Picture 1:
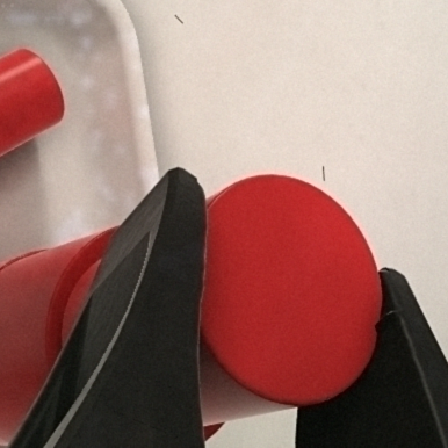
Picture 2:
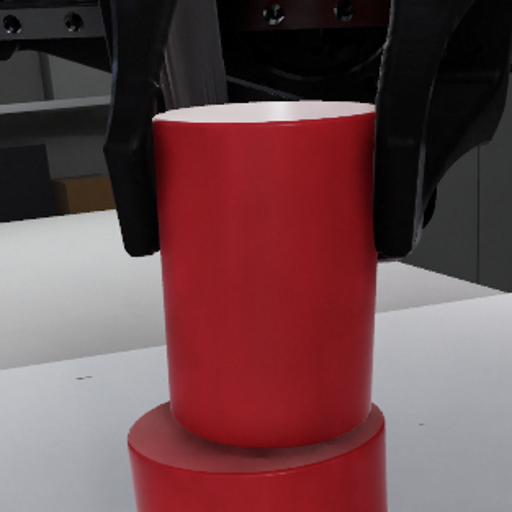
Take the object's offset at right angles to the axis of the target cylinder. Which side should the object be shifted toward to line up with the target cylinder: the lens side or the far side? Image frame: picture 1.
the far side

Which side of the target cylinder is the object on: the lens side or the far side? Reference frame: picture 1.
the lens side

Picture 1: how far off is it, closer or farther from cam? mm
closer, 3 mm

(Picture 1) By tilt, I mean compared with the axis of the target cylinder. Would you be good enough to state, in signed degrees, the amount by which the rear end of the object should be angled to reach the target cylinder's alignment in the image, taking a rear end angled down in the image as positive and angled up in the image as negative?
+5.8°

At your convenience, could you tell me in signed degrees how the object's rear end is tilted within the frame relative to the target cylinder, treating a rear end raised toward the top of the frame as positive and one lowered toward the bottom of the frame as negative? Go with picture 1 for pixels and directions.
+5.8°
